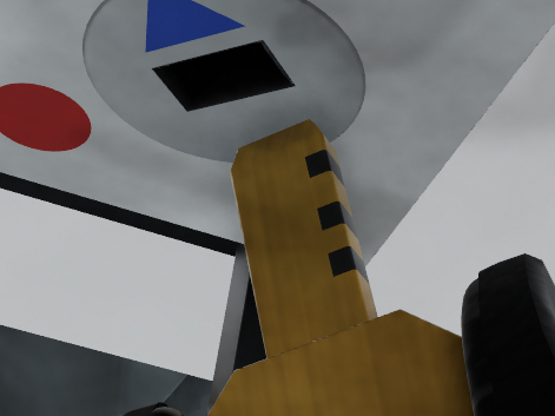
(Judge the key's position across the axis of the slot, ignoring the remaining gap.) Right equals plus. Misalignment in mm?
6.5 mm
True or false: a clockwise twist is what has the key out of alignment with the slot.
True
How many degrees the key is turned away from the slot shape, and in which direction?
4° clockwise
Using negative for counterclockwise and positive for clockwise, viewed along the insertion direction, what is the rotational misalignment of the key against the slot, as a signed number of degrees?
+4°
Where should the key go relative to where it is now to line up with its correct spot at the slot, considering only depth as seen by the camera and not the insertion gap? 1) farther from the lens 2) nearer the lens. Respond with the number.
1
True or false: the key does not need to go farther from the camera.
False
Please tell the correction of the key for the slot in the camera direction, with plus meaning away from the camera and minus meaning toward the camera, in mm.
+3.7 mm
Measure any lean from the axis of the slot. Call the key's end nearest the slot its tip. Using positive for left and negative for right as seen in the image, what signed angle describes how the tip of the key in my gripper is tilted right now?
18°
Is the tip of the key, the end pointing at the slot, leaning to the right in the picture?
No
